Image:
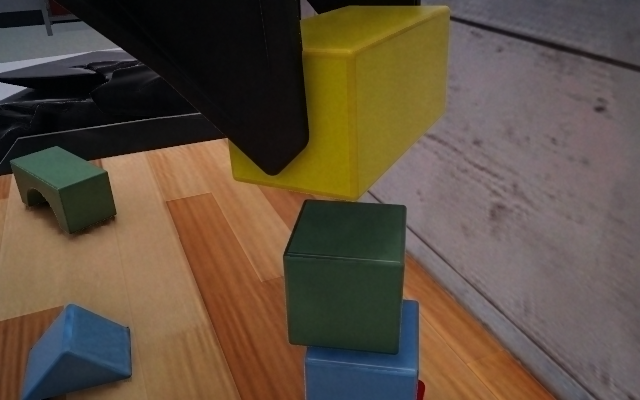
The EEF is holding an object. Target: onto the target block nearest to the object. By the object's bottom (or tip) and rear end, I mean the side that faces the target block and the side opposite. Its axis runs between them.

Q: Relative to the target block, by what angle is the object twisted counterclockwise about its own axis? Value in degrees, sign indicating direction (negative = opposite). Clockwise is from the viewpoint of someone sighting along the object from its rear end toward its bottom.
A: -19
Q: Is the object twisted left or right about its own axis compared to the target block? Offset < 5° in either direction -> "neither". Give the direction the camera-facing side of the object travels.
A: left
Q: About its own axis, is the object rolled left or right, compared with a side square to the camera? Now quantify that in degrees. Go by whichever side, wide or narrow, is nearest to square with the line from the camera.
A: left, 25°
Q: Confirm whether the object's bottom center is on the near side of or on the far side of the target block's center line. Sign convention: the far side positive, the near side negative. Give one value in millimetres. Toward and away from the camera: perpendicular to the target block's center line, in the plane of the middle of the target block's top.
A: 2.6
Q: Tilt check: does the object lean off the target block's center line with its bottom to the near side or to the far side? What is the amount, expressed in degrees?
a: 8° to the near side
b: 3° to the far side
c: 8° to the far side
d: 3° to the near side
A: d
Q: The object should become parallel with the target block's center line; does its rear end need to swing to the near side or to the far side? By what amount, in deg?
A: near side, 3°
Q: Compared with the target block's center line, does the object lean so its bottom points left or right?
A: right
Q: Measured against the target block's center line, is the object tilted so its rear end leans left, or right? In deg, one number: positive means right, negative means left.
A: -2
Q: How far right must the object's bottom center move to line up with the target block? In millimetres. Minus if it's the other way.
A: -0.8
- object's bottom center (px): x=352, y=144
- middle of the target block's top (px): x=348, y=227
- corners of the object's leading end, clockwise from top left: x=230, y=183, x=350, y=105, x=446, y=114, x=356, y=205
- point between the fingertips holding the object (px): x=359, y=111
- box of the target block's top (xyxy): [281, 197, 406, 263]
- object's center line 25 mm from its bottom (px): x=349, y=37
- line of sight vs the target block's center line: 59°
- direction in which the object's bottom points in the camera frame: [0.05, 0.90, 0.43]
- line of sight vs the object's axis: 70°
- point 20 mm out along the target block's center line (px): x=349, y=155
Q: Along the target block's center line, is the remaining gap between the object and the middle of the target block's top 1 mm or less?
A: no
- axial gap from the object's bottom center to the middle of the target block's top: 21.8 mm
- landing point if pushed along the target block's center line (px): x=351, y=221
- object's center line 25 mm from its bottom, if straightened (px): x=354, y=38
